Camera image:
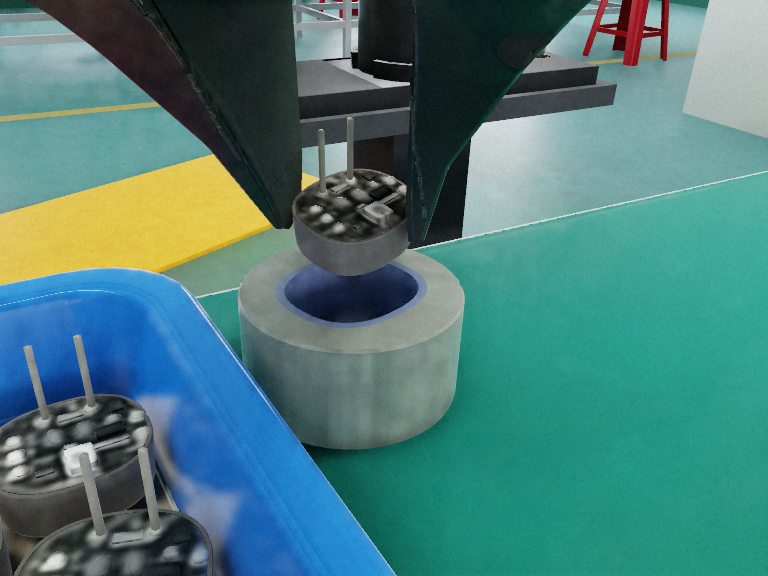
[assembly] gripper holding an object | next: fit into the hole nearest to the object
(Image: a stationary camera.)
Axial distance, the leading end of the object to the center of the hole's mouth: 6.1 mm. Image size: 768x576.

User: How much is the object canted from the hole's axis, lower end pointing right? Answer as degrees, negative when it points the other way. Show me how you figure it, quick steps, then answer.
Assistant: Lower end at (355, 239)
20 mm back along its center line: (355, 166)
If it were straight, that would be at (356, 156)
The difference has a component of 0.7 px left
At about 4.67 px/mm, that's 0.7 / 4.67 = 0.1 mm
Its rear end leans asin(0.1 / 20) = 0° that way
Answer: 0

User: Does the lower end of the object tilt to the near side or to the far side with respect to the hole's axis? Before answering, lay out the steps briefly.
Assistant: If it were straight, the object would be seen about 65° from end-on
It's seen about 51° from end-on
Its rear end leans 65 - 51 = 14° to the near side, so its lower end points to the far side
Answer: far side

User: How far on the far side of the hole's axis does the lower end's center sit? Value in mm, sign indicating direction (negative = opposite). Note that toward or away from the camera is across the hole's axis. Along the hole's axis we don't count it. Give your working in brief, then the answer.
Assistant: Lower end at (355, 239), hole at (352, 287)
Gap along the axis ≈ 6.1 mm
Pushed straight in, it lands at (354, 263)
Its miss has a component of 24.6 px to the far side
Scale that way ≈ 2.06 px/mm
Offset = 24.6 / 2.06 = 11.9 mm
Answer: +11.9
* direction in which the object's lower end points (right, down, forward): [-0.03, 0.73, 0.68]
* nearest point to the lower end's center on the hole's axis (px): (352, 263)
